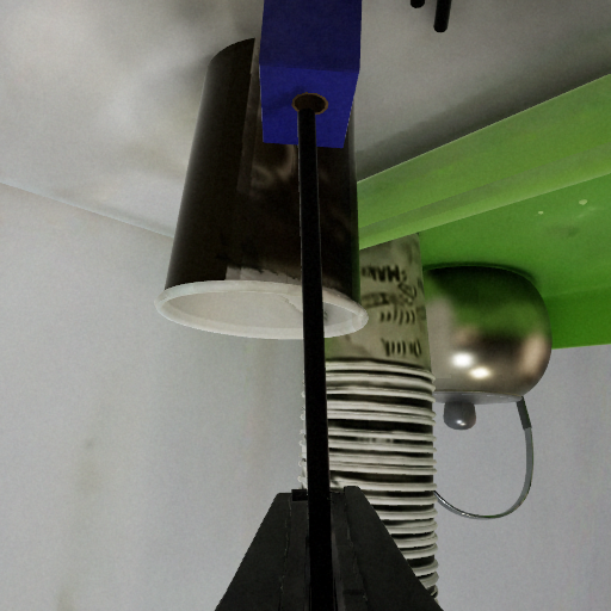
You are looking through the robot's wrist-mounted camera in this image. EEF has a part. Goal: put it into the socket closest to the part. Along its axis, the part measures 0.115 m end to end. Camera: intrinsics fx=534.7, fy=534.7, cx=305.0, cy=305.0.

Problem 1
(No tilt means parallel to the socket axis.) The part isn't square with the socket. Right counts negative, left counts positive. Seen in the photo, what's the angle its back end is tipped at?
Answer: -4°

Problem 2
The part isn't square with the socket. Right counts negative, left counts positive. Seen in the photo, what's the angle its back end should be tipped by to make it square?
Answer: 4°

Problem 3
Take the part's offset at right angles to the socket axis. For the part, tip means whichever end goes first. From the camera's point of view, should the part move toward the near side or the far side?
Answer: Toward the far side.

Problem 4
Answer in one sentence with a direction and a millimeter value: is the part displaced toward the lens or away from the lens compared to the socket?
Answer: It is displaced 5.9 mm toward the lens.

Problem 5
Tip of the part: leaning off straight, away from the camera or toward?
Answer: Away

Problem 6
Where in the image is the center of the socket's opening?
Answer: (310,104)

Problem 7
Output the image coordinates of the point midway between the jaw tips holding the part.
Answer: (319,518)

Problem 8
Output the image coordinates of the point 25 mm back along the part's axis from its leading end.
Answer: (309,209)

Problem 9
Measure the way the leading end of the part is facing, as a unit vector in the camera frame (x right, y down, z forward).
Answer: [-0.03, -0.94, 0.33]

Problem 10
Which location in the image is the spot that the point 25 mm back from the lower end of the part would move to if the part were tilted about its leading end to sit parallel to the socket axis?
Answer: (300,213)

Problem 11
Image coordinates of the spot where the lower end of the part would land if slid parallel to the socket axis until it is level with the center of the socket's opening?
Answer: (307,88)
